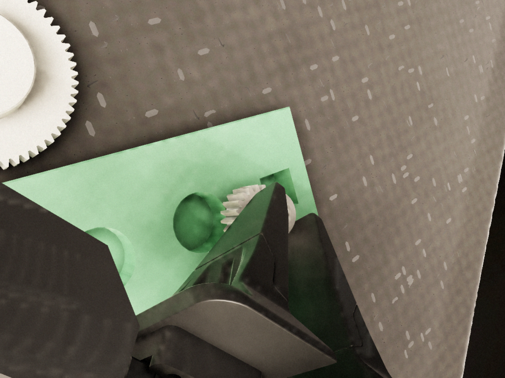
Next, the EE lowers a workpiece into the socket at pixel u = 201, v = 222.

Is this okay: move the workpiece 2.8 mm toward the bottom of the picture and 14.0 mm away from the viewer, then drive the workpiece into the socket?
Not yet. That move goes the wrong way. Tilt the workpiece's back end 3° toward the bottom of the picture and 3° toward the viewer, pivoting on its leading end. Shift the workpiece 2.8 mm toward the bottom of the picture and 14.0 mm toward the viewer. Then push it straight in.
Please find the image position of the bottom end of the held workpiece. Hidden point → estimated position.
(245, 216)
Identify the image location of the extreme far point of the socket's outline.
(228, 223)
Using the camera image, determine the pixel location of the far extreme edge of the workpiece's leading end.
(268, 217)
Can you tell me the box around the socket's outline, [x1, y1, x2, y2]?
[173, 191, 227, 253]
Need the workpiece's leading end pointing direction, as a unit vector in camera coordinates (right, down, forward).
[-0.59, 0.09, 0.80]
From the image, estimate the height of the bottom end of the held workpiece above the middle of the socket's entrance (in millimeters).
9.2
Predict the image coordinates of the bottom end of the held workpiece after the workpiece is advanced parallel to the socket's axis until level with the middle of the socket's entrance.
(233, 216)
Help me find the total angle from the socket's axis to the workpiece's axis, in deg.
4
